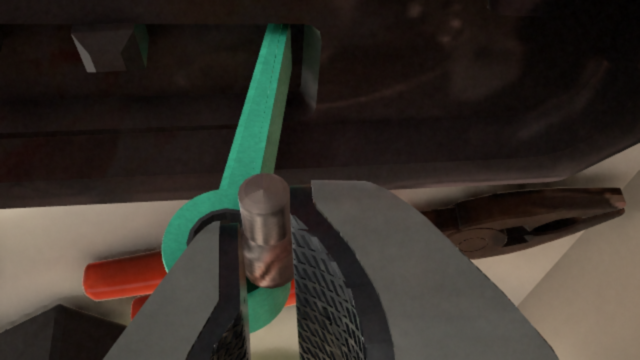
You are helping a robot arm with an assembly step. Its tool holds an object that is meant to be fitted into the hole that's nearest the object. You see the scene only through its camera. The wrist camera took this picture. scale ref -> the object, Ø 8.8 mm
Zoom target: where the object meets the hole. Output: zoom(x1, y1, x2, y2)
zoom(180, 100, 440, 360)
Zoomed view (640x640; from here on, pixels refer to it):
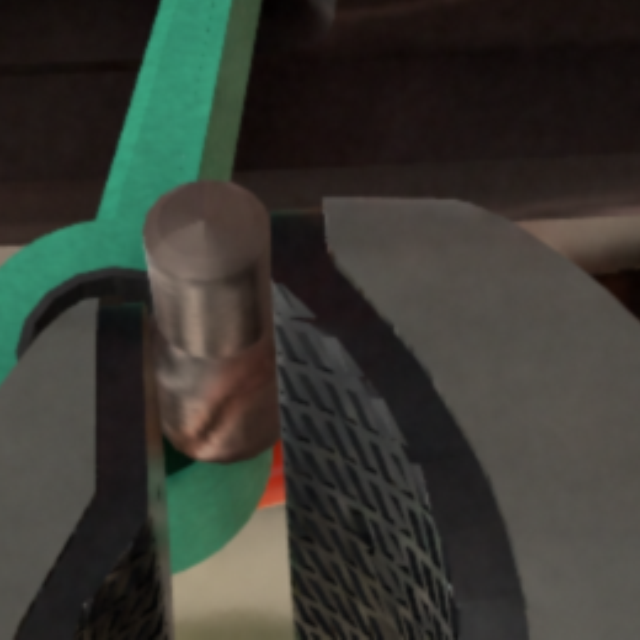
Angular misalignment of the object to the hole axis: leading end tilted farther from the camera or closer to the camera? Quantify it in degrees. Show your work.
If it were straight, the object would be seen about 26° from end-on
It's seen about 32° from end-on
Its rear end leans 32 - 26 = 6° farther from the camera, so its leading end points closer to the camera
Answer: 6 deg closer
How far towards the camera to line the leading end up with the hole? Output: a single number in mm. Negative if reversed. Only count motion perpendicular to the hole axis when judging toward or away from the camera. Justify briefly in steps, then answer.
Leading end at [226, 411], hole at [111, 347]
Gap along the axis ≈ 0.8 mm
Pushed straight in, it lands at [227, 417]
Its miss has a component of 90.1 px closer to the camera
Scale that way ≈ 13.42 px/mm
Offset = 90.1 / 13.42 = 6.7 mm
Answer: -6.7
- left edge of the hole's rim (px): [27, 362]
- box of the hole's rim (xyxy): [26, 275, 194, 423]
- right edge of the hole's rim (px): [193, 332]
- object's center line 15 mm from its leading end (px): [211, 275]
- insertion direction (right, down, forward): [-0.01, 0.55, 0.84]
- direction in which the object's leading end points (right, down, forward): [0.00, 0.63, 0.78]
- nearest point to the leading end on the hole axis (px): [109, 341]
